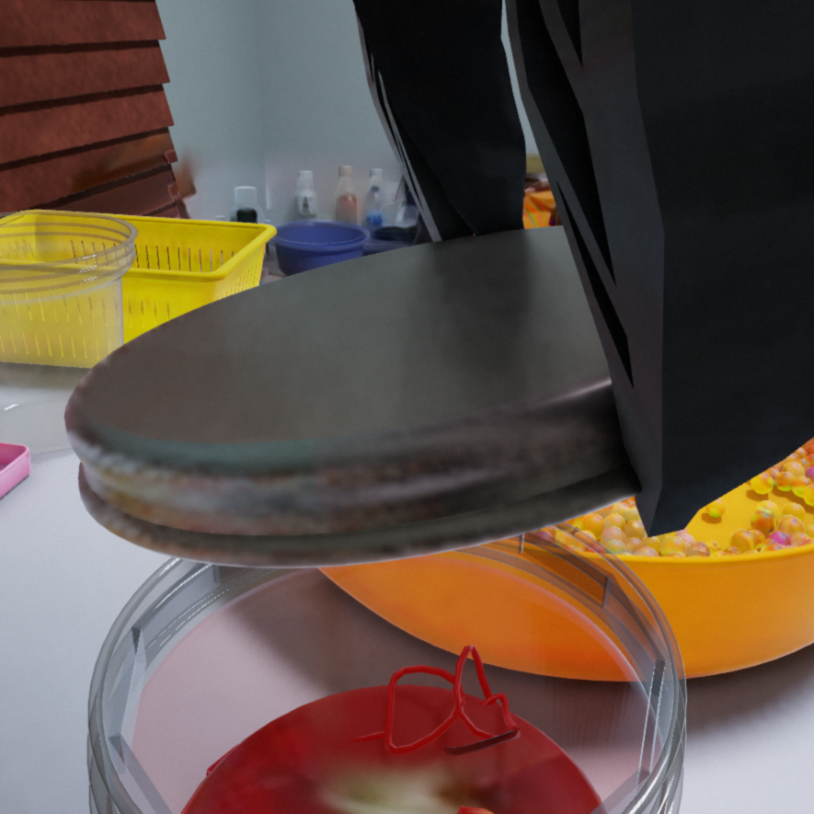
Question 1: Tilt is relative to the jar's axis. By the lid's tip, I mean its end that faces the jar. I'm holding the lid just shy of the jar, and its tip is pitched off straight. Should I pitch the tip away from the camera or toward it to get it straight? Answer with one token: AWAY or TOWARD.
AWAY
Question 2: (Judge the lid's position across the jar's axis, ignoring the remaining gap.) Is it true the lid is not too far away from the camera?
No
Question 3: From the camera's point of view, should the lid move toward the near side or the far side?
Toward the near side.
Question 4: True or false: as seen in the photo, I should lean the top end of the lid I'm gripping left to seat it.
False
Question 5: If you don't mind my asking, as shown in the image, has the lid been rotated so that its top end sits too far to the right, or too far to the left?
Its top end sits 13° too far to the left.
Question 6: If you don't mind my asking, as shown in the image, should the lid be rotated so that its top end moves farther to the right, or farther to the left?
Its top end should move 13° farther to the right.
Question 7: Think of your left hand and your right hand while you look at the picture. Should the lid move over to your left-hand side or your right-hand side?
It should move over to the left-hand side.
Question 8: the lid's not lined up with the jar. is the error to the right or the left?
to the right
